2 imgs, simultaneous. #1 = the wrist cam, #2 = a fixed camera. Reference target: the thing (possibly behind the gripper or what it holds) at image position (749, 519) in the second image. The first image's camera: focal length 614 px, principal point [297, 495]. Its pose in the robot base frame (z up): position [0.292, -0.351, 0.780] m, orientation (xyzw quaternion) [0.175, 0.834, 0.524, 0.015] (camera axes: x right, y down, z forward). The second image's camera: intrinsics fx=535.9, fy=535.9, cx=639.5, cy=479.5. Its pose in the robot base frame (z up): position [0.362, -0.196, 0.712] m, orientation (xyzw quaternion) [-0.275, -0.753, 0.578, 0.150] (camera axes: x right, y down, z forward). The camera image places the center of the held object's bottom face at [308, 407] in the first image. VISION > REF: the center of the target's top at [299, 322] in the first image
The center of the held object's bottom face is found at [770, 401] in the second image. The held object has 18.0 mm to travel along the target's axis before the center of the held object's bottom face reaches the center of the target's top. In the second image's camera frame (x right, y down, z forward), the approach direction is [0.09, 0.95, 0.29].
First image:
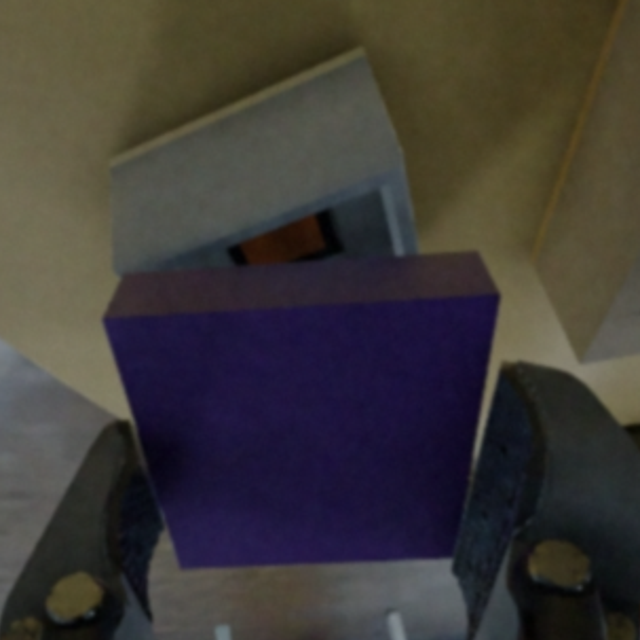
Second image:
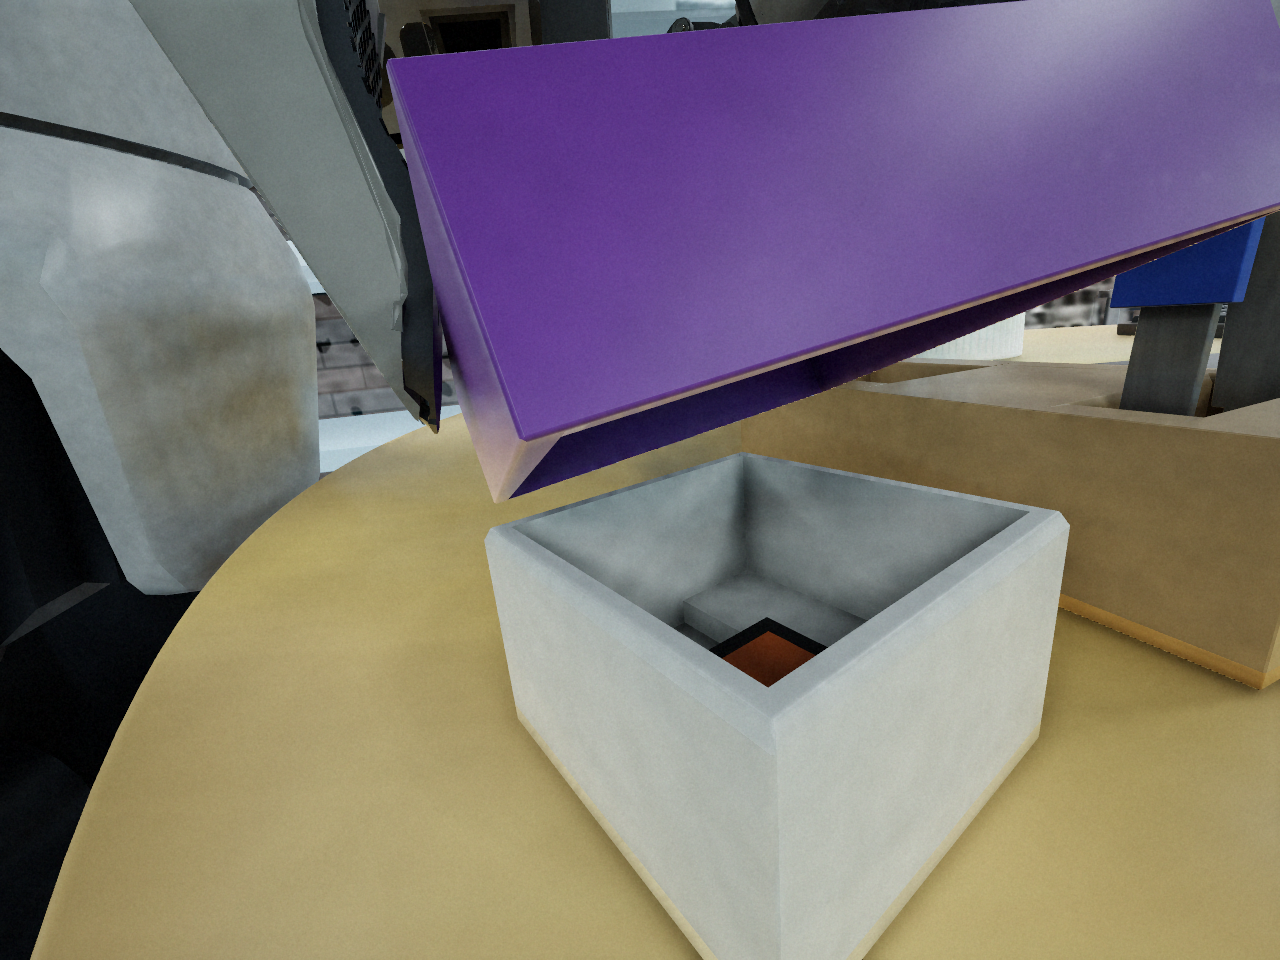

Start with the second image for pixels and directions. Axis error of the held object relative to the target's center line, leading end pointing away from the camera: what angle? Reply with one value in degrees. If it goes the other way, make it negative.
-12
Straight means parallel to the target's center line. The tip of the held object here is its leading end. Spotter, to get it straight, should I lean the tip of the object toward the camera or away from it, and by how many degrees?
Away from the camera, 12°
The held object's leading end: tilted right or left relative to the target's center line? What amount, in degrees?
17 degrees right
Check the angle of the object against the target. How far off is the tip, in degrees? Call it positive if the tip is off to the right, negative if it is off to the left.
+17°
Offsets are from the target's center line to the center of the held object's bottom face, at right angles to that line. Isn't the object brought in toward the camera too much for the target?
Yes
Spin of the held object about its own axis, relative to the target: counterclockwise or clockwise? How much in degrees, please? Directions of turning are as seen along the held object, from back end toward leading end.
16 degrees clockwise
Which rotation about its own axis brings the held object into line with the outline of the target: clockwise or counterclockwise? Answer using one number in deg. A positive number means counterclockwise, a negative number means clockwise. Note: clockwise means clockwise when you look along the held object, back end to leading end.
16
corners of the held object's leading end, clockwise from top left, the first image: [122, 272], [479, 249], [444, 506], [189, 517]
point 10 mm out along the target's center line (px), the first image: [306, 356]
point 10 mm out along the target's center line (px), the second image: [747, 451]
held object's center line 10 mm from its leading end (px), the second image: [742, 321]
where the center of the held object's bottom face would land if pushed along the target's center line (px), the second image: [773, 539]
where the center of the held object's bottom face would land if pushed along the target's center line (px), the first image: [295, 345]
